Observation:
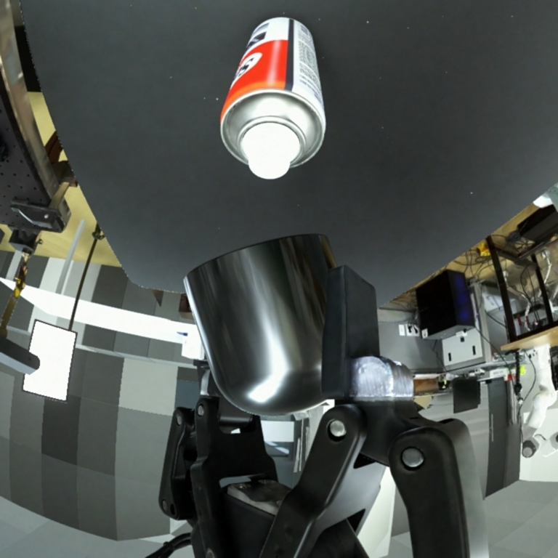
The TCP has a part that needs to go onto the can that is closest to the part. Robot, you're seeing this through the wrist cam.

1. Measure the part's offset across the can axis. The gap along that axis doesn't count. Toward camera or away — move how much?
3.4 mm toward the camera.

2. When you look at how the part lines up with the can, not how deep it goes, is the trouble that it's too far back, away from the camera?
Yes

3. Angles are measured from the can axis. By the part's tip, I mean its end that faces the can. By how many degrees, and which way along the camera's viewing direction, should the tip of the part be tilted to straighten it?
16° away from the camera

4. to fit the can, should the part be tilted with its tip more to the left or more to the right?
right

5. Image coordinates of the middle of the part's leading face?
[256, 261]

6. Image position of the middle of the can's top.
[268, 165]

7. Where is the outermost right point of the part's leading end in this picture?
[326, 242]

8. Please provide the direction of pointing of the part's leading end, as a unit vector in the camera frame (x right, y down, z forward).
[-0.29, -0.95, 0.10]

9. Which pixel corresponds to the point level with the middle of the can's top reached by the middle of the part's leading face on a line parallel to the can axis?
[265, 171]
